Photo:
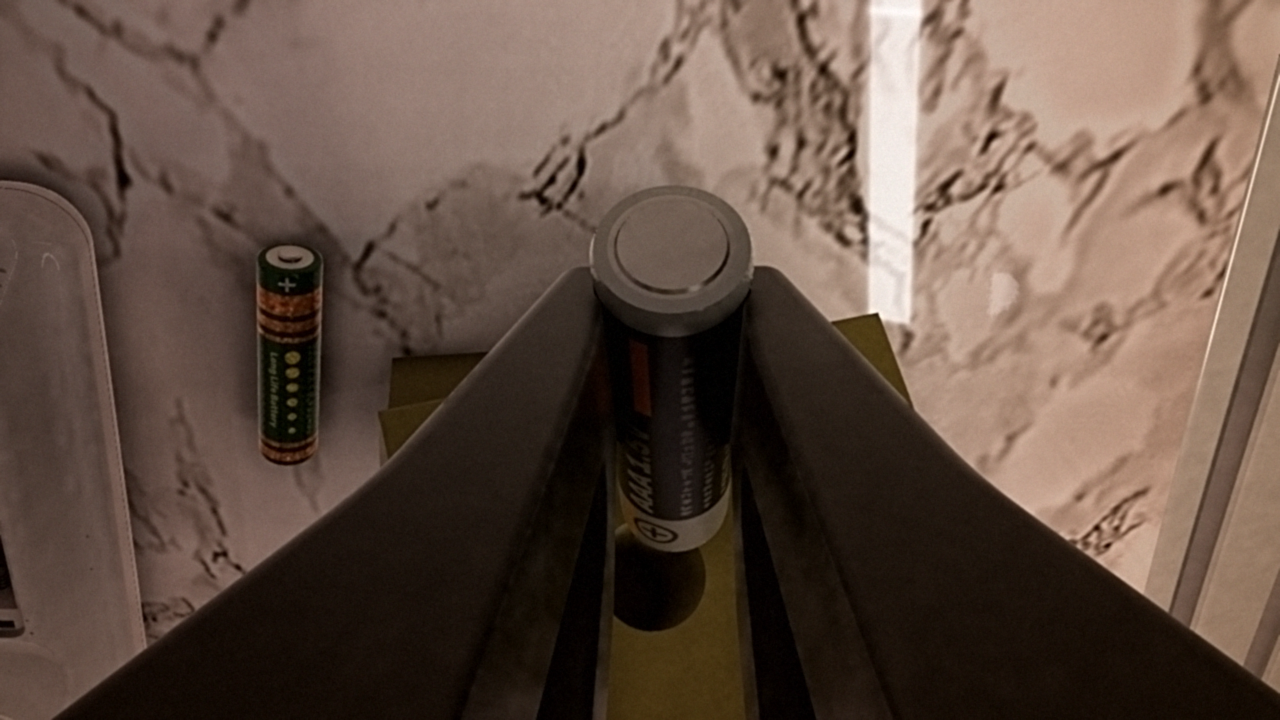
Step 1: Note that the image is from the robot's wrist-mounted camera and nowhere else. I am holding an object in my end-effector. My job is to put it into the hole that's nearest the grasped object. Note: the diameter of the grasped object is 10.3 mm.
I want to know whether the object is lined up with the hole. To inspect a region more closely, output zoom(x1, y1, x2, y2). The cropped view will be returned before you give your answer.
zoom(420, 190, 950, 720)
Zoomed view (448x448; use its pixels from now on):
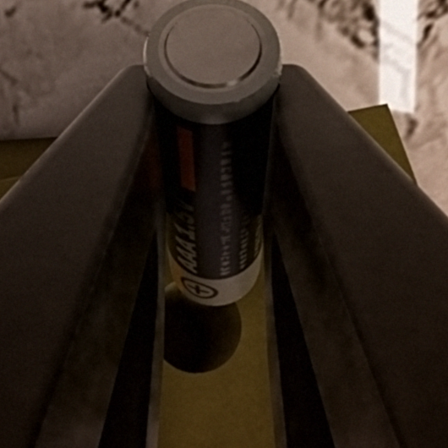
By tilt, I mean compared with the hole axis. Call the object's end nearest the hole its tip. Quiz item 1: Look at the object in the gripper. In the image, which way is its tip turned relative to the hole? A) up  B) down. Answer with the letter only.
B
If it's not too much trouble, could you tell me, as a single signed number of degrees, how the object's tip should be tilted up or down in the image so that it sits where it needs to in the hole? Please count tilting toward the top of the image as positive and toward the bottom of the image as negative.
+10°
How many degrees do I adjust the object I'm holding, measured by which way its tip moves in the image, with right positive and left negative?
-15°
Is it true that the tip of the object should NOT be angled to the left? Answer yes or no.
no
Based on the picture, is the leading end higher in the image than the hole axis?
yes
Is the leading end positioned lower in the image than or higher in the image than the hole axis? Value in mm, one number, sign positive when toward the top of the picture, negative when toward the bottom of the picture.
3
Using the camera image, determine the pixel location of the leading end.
[214, 267]
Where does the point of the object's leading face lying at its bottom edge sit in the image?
[215, 309]
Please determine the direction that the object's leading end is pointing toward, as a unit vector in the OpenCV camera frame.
[0.03, 0.51, 0.86]
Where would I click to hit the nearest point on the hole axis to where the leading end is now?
[241, 294]
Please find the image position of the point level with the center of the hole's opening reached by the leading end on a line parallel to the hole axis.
[173, 301]
